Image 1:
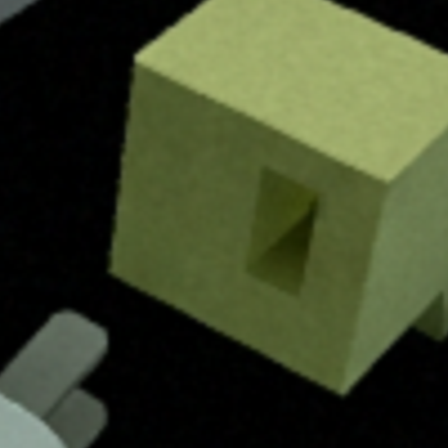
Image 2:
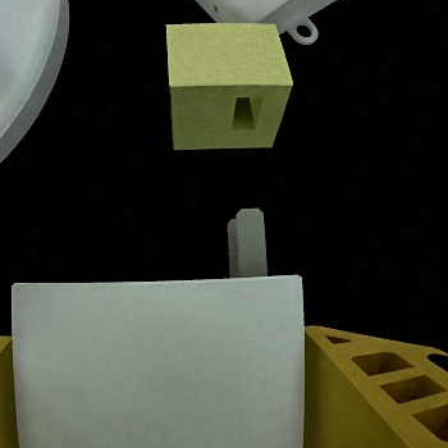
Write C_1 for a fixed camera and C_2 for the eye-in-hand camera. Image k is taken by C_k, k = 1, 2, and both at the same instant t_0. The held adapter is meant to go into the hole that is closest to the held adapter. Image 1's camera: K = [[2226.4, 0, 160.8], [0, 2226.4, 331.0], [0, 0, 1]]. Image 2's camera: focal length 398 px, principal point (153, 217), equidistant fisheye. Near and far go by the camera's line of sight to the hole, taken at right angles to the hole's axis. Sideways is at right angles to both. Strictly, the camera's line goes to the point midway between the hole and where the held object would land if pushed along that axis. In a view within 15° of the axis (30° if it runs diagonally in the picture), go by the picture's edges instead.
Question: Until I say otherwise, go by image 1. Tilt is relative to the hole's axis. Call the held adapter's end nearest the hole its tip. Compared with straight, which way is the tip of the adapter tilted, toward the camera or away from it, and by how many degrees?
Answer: Toward the camera, 10°

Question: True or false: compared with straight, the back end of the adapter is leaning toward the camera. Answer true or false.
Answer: false

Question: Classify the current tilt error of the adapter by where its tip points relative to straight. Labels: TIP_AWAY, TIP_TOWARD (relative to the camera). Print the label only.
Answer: TIP_TOWARD

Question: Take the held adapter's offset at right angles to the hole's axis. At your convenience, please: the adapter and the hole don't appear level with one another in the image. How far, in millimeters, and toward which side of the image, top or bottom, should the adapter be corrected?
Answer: Toward the bottom, 3.7 mm

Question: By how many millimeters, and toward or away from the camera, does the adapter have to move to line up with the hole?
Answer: 2.4 mm toward the camera.

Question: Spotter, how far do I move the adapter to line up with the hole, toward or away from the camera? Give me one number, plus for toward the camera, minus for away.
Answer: +2.4 mm

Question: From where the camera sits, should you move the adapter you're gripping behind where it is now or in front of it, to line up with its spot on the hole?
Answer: In front

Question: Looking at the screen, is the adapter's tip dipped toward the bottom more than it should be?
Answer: No
